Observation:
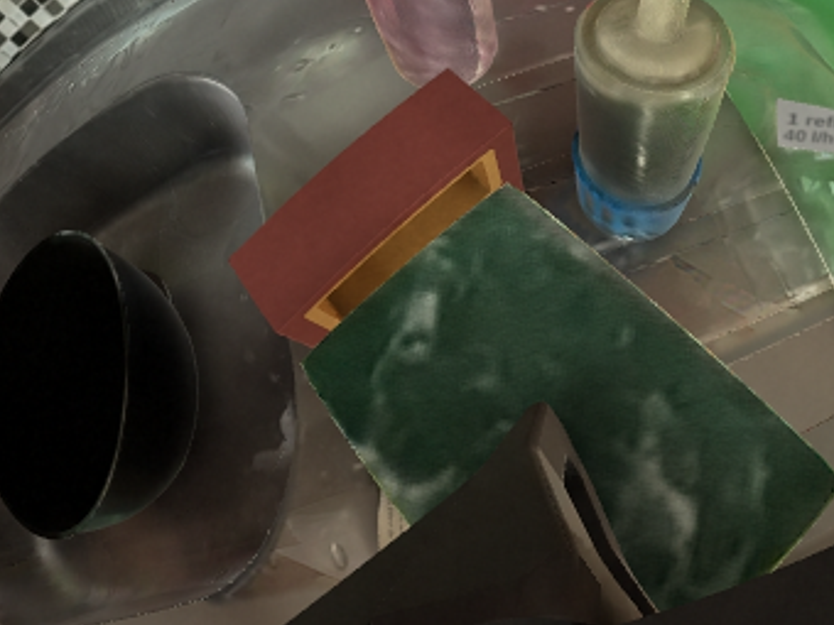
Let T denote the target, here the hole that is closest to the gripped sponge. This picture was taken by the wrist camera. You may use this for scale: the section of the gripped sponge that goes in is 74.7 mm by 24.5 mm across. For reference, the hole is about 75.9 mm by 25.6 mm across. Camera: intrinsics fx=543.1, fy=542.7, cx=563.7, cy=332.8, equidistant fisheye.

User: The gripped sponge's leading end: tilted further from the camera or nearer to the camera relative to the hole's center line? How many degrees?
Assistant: 13° further
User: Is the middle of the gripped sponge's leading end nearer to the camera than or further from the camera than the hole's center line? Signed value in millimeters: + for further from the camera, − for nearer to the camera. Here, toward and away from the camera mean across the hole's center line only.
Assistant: -35.0
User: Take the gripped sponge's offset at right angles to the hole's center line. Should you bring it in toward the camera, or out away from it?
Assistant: Out away from it
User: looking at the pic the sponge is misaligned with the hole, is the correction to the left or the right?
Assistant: to the right
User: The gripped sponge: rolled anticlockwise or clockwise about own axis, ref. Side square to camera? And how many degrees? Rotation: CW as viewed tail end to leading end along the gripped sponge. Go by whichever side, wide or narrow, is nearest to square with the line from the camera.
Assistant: 1° clockwise
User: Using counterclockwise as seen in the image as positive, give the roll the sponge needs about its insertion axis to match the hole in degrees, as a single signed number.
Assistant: 2
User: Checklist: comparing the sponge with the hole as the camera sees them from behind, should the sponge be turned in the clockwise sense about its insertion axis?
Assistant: No
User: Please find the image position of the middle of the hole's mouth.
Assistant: (408, 244)
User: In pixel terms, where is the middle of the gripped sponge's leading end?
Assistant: (415, 286)
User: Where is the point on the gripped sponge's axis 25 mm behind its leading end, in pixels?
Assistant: (468, 345)
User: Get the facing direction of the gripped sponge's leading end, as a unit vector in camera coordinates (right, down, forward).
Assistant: [-0.67, -0.65, 0.36]
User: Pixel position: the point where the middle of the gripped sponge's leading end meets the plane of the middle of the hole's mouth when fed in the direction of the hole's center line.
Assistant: (357, 220)
